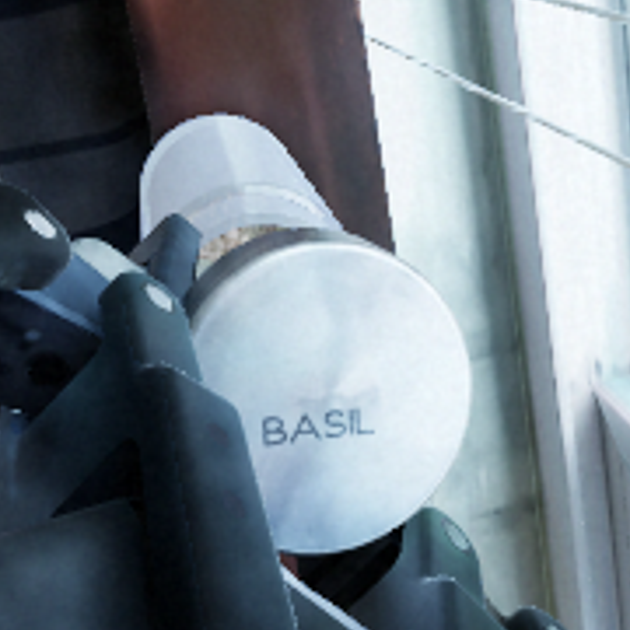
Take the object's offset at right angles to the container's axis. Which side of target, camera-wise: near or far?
Near.
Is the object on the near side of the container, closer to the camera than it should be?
Yes
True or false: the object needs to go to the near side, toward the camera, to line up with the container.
False
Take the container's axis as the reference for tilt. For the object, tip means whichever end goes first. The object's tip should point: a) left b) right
b
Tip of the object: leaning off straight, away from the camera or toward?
Away
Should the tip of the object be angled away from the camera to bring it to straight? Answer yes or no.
no
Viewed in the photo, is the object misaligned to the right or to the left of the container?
Right
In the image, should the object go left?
Yes
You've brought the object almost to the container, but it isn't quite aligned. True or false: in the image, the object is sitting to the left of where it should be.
False
